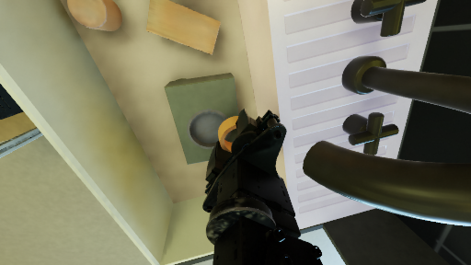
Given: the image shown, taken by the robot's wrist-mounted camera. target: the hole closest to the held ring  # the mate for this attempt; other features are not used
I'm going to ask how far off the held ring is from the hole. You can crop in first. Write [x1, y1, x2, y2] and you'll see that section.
[170, 70, 310, 210]
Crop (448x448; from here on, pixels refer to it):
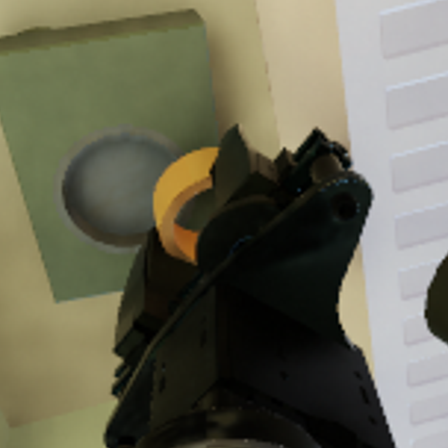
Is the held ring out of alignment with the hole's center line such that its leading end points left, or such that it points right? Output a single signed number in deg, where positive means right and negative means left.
-4
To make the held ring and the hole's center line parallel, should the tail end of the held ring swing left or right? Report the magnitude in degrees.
left, 4°
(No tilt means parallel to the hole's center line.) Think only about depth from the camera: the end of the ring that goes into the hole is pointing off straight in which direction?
Toward the camera
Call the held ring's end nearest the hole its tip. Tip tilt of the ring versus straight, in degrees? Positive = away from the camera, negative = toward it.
-12°
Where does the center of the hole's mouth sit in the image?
(126, 193)
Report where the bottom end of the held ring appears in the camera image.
(210, 196)
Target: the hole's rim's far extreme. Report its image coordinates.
(136, 245)
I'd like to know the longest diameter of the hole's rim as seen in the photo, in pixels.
126 px
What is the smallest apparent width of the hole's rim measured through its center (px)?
112 px
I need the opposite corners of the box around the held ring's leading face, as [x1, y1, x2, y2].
[152, 146, 266, 241]
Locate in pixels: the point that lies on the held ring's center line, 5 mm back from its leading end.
(214, 205)
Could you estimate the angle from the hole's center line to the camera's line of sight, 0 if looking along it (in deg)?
25°
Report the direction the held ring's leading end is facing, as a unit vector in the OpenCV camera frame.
[-0.22, -0.59, 0.77]
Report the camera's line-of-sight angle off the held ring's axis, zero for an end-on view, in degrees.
39°
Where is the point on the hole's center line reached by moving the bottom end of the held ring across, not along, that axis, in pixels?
(126, 205)
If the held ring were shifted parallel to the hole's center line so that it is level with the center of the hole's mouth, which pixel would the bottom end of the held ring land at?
(206, 184)
